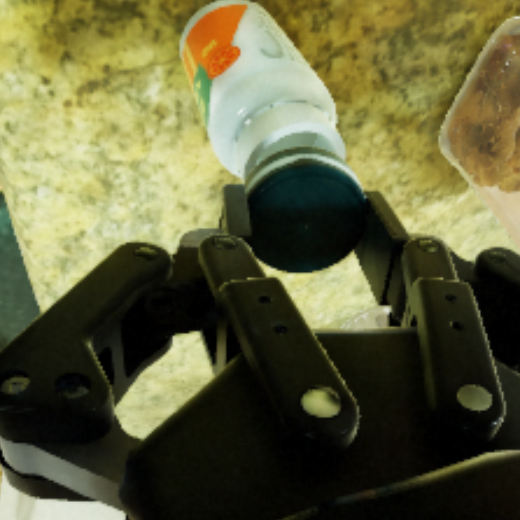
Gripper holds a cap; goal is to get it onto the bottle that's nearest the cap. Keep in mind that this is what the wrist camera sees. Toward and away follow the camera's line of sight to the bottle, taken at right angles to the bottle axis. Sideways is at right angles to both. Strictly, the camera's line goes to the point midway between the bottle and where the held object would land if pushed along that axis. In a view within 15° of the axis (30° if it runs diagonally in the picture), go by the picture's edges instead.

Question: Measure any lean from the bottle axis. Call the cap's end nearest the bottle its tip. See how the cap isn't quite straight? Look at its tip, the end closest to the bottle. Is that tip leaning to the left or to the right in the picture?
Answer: Right

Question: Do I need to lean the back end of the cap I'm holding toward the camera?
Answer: No.

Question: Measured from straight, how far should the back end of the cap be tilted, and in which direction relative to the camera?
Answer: 15.4°, away from the camera

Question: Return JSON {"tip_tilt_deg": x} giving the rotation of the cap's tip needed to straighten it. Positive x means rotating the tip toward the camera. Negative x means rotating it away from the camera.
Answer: {"tip_tilt_deg": 15.4}

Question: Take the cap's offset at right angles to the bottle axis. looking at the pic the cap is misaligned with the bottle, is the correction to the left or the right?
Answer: to the right

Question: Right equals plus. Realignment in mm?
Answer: 3.7 mm
